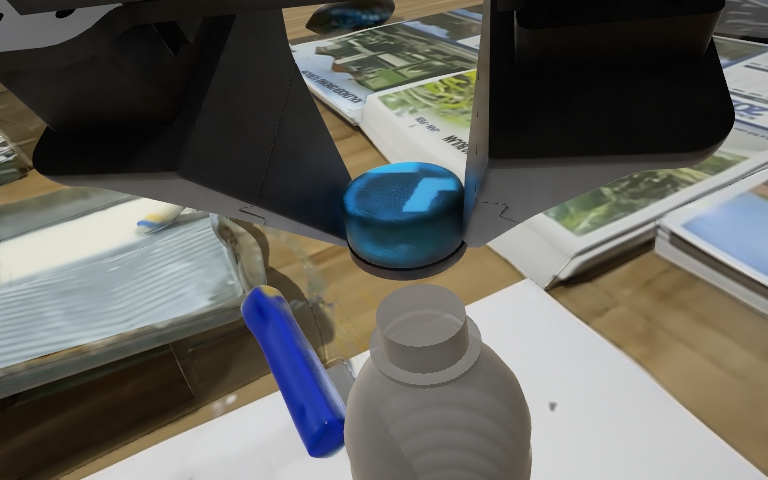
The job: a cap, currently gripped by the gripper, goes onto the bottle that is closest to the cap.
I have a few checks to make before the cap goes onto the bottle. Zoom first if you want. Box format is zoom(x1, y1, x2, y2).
zoom(320, 180, 560, 420)
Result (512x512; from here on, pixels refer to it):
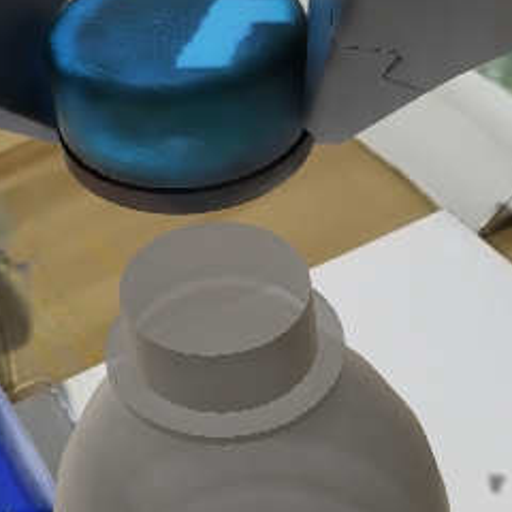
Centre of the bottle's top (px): (214, 283)
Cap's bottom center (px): (187, 130)
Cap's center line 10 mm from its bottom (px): (179, 63)
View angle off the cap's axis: 53°
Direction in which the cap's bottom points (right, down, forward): [0.12, 0.80, 0.59]
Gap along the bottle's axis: 24.2 mm
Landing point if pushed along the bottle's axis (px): (202, 270)
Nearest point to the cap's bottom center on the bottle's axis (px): (200, 141)
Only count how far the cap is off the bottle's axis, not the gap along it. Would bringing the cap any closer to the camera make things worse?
No
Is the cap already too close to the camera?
No
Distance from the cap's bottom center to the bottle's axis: 3.0 mm
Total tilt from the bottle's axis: 1°
